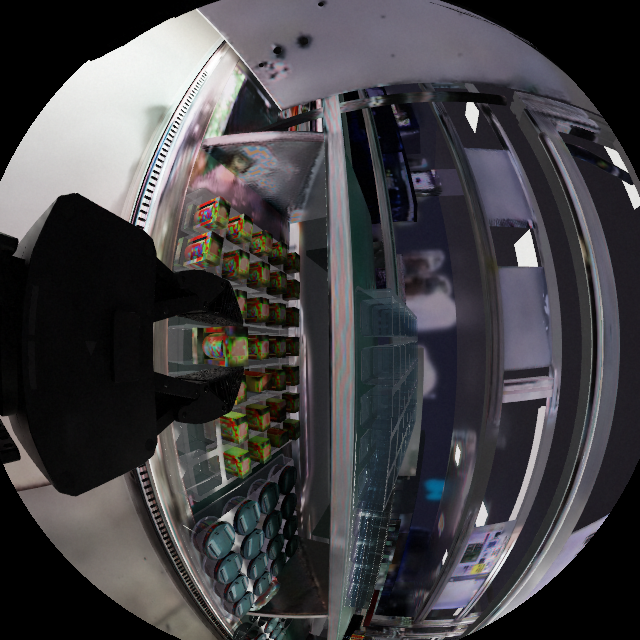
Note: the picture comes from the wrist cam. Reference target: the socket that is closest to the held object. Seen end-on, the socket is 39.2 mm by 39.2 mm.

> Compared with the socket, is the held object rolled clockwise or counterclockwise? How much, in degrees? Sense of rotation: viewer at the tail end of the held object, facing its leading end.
Counterclockwise, 1.6°
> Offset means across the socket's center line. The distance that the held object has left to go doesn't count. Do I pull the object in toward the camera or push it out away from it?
Push it out away from the camera, 4.8 mm.
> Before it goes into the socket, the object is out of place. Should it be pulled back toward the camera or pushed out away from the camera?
Pushed out
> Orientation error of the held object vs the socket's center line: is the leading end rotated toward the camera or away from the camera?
Away
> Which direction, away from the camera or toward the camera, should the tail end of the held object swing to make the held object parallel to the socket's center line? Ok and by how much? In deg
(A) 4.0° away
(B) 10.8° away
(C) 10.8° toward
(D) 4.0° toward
B
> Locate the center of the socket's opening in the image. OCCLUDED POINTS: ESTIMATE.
(198, 345)
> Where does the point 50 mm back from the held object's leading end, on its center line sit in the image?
(237, 346)
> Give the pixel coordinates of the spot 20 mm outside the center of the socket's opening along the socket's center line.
(212, 345)
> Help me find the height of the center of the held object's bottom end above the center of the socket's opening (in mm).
15.7 mm
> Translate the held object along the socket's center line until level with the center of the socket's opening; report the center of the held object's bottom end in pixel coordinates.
(195, 345)
